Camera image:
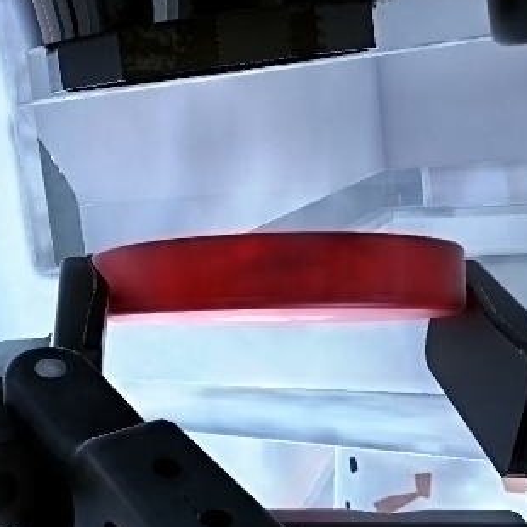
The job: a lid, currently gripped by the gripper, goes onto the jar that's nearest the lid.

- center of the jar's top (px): [213, 71]
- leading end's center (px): [270, 256]
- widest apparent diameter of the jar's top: 328 px
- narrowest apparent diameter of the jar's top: 8 px
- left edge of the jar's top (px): [53, 93]
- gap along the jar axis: 33.3 mm
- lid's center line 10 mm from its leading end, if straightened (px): [277, 310]
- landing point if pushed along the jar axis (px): [250, 66]
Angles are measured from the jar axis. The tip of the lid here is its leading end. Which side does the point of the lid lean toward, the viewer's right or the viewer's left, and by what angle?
The viewer's right, 5°
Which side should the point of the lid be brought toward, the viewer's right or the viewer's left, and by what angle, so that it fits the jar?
The viewer's left, 5°
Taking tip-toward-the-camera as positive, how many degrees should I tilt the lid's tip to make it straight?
17 degrees
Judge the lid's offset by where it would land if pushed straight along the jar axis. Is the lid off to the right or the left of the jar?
It's off to the right.
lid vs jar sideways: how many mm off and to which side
6.4 mm, right
